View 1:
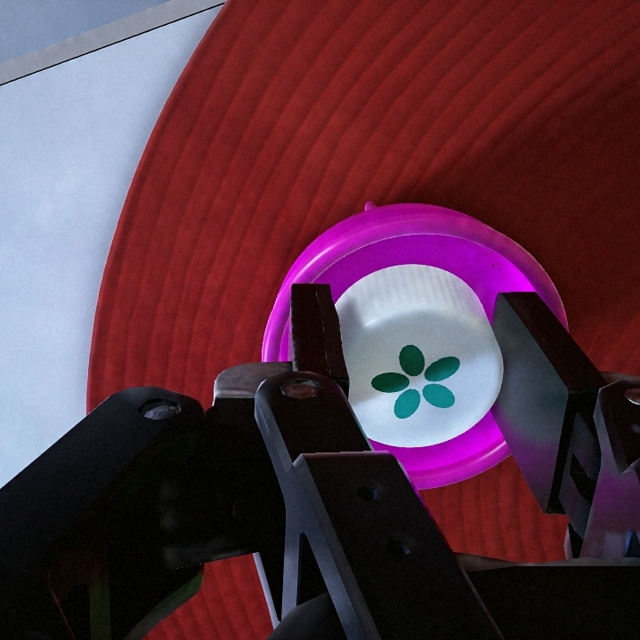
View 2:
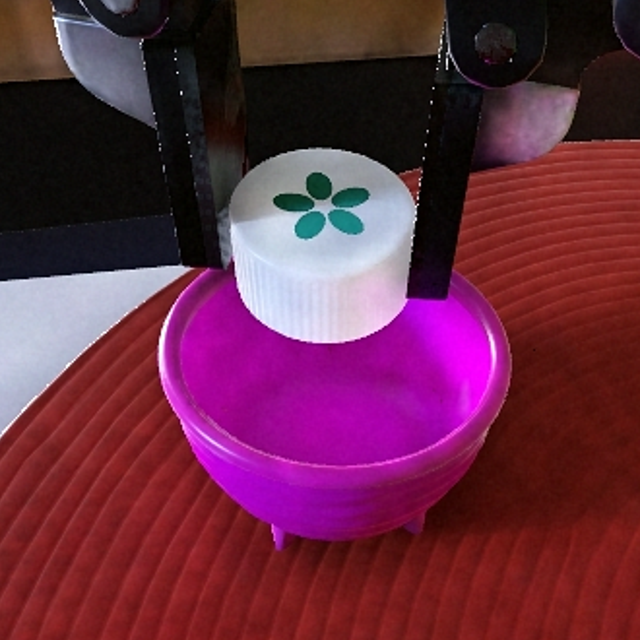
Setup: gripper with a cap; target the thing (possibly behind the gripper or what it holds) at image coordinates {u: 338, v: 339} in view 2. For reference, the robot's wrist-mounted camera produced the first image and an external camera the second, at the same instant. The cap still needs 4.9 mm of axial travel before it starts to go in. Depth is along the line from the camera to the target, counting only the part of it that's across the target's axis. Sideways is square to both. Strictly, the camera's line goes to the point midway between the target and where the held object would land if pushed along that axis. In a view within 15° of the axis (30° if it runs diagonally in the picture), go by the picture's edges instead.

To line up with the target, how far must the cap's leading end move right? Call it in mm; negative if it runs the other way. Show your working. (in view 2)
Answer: Leading end at [325, 279], target at [338, 339]
Gap along the axis ≈ 4.9 mm
Pushed straight in, it lands at [325, 301]
Its miss has a component of 13.3 px left
Scale that way ≈ 5.83 px/mm
Offset = 13.3 / 5.83 = 2.3 mm
Answer: 2.3
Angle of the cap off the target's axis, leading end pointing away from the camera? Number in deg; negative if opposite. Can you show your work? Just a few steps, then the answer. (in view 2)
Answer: Leading end at [325, 279]
10 mm back along its center line: [324, 235]
If it were straight, that would be at [325, 231]
The difference has a component of 4.1 px toward the camera
At about 3.83 px/mm, that's 4.1 / 3.83 = 1.1 mm
Its rear end leans asin(1.1 / 10) = 6° that way, so its leading end points away from the camera
Answer: 6
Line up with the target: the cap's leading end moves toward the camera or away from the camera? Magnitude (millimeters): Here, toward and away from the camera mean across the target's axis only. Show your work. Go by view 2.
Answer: View 2: leading end at [325, 279], target at [338, 339]
View 1: leading end at [404, 333], target at [415, 365]
Let g be the gap along the axis, d the offset away from view 2's camera, and s the offset to the right in view 2
s ≈ -2.3 mm
In view 2 it looks 10.2 mm out along the axis: 0.72 g + 0.69 d + 0.01 s = 10.2
In view 1 it looks -6.2 mm out along the axis: 0.49 g - 0.85 d + 0.2 s = -6.2
Solving: g = 5.0 mm, d = 9.6 mm
Answer: toward, 9.6 mm
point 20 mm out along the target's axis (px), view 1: [434, 418]
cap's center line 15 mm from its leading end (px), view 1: [417, 379]
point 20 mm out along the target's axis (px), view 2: [340, 242]
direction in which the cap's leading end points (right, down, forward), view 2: [-0.09, 0.53, 0.84]
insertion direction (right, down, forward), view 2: [-0.10, 0.62, 0.78]
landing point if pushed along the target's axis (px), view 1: [400, 322]
